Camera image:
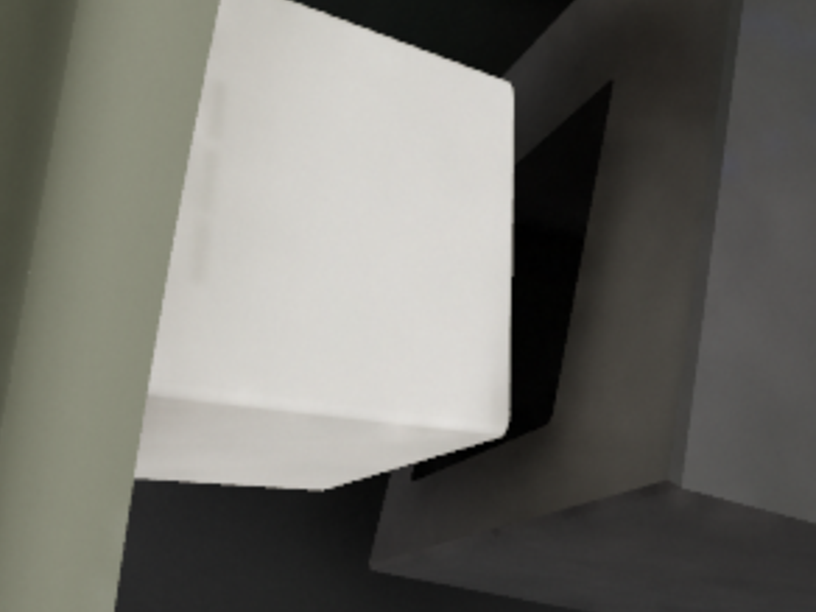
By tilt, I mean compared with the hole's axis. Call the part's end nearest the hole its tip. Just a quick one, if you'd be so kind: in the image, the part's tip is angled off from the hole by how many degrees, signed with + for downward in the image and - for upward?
-5°

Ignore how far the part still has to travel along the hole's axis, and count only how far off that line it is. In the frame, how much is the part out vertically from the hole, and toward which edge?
3 mm, toward the bottom edge

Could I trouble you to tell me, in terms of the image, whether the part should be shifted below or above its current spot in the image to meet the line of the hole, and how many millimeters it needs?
Above, 3 mm

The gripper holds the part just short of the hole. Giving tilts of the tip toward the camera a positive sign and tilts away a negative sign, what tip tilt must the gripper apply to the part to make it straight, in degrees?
+14°

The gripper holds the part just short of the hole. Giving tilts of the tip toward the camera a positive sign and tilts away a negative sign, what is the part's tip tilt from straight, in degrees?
-14°

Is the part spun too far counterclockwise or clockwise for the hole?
Counterclockwise

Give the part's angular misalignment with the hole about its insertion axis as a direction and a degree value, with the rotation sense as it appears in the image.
anticlockwise 2 deg

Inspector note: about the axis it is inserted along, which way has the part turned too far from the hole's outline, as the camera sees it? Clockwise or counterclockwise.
counterclockwise
